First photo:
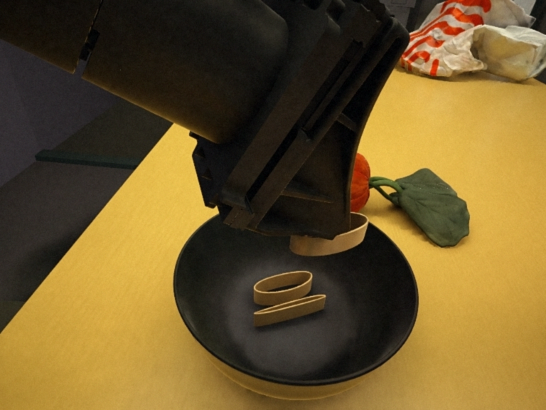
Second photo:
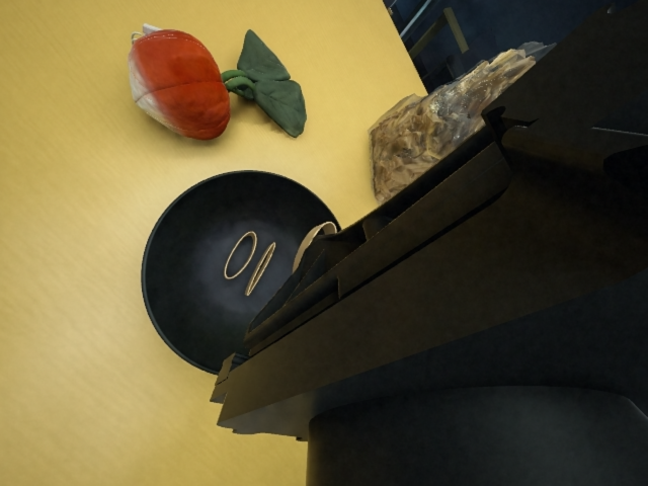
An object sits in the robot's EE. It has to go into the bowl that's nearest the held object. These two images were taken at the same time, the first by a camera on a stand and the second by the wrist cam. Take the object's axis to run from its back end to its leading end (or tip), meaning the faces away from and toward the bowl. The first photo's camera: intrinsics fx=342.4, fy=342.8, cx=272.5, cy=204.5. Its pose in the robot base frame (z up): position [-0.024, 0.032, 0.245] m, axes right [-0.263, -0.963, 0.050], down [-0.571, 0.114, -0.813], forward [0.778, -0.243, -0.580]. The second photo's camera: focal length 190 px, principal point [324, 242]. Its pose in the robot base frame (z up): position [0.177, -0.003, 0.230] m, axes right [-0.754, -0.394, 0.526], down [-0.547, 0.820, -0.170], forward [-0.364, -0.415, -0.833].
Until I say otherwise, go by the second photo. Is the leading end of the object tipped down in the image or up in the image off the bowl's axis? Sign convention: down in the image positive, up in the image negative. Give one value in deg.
-1
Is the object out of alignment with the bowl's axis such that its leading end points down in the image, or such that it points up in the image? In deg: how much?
Up, 1 deg
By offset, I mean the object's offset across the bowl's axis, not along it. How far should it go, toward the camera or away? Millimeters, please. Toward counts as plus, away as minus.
+19 mm
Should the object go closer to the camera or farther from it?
Closer
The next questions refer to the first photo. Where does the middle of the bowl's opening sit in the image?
[295, 264]
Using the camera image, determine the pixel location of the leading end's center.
[327, 242]
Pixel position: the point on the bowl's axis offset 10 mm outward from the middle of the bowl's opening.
[297, 254]
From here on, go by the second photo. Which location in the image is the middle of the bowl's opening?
[275, 264]
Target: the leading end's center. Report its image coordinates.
[310, 254]
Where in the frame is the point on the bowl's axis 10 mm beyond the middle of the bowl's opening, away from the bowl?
[278, 263]
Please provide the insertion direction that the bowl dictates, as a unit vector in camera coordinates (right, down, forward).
[-0.53, 0.17, 0.83]
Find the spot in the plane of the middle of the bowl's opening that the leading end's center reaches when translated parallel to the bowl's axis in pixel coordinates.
[294, 258]
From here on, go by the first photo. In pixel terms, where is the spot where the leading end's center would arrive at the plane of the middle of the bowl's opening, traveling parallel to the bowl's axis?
[321, 274]
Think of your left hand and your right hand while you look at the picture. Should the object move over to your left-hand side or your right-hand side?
It should move over to the left-hand side.
